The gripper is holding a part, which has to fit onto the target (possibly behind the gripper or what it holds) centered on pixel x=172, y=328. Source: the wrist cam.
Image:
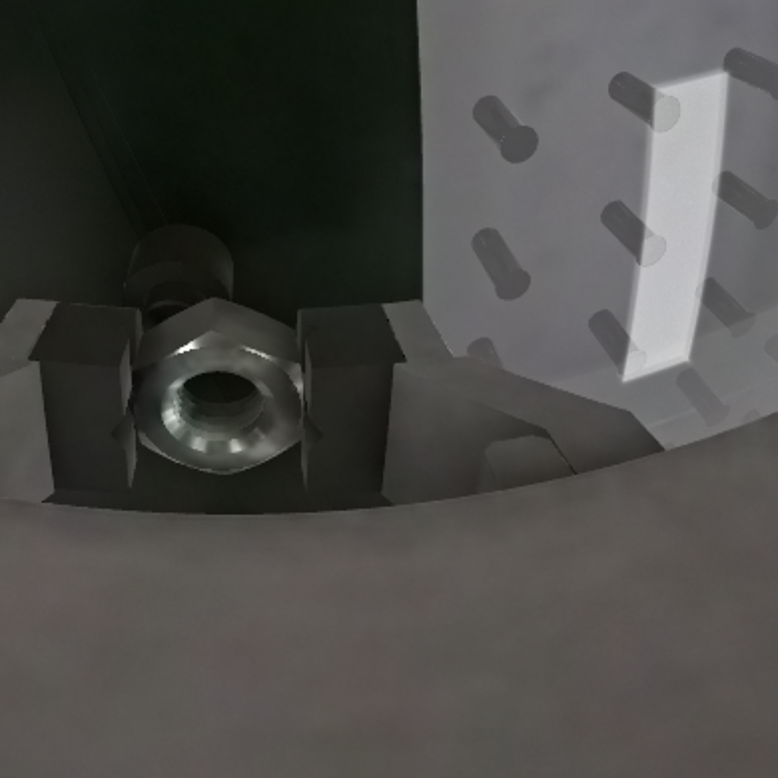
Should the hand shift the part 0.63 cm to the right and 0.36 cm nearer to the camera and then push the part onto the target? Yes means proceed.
No. That move goes the wrong way. Swing the part's tail end 8° further from the camera, pivoting on its leading end. Shift the part 0.63 cm to the left and 0.36 cm nearer to the camera. Then slide it straight on.
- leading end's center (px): [220, 367]
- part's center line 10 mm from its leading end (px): [218, 411]
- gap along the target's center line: 0.27 cm
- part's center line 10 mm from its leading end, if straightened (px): [217, 419]
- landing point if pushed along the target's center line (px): [220, 354]
